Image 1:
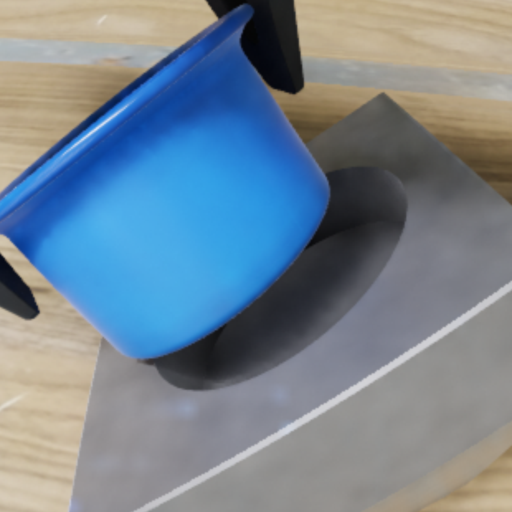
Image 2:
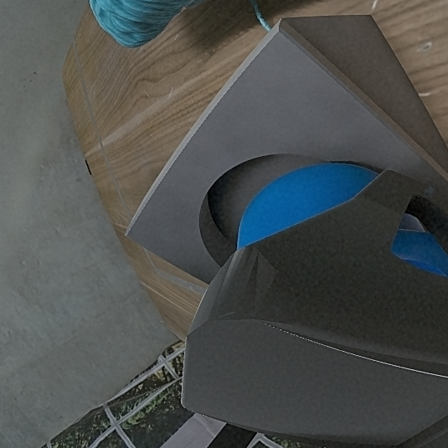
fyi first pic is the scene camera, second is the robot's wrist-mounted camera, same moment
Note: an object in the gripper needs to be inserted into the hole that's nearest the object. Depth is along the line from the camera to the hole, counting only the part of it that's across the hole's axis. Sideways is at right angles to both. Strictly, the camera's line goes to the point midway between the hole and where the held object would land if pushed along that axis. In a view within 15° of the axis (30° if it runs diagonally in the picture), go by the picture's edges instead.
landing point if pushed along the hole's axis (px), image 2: (323, 227)
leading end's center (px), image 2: (324, 233)
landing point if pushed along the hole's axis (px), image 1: (230, 273)
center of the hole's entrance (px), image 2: (287, 233)
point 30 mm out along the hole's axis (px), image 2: (290, 292)
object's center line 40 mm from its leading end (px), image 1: (116, 132)
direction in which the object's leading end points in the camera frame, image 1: [0.55, 0.77, 0.33]
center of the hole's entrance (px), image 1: (271, 267)
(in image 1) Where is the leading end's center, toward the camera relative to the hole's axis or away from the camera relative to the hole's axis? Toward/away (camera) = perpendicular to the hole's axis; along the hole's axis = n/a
away
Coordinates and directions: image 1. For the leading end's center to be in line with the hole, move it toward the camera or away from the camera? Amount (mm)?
toward, 11.7 mm
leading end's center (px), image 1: (222, 264)
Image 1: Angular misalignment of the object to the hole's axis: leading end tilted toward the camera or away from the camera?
toward
